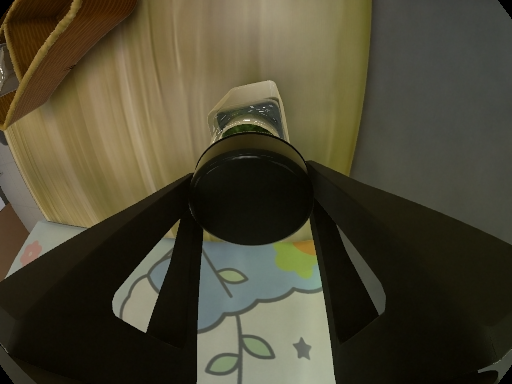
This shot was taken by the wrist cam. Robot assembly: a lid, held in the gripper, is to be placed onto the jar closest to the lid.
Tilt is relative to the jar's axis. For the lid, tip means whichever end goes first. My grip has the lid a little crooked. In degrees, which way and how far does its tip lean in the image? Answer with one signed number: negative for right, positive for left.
3°
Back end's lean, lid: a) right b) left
a
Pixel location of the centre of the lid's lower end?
(251, 185)
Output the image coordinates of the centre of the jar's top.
(247, 156)
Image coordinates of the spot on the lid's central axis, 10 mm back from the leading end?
(251, 202)
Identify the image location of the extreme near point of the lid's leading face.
(260, 131)
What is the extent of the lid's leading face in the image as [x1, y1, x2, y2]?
[194, 130, 309, 224]
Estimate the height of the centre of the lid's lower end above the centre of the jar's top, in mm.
23.1
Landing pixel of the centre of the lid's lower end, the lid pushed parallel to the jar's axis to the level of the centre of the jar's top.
(254, 156)
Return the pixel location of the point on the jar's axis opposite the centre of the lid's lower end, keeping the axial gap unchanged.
(242, 184)
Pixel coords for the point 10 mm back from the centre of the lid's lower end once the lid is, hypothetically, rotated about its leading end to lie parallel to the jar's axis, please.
(249, 202)
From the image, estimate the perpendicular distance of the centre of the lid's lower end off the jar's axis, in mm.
3.6
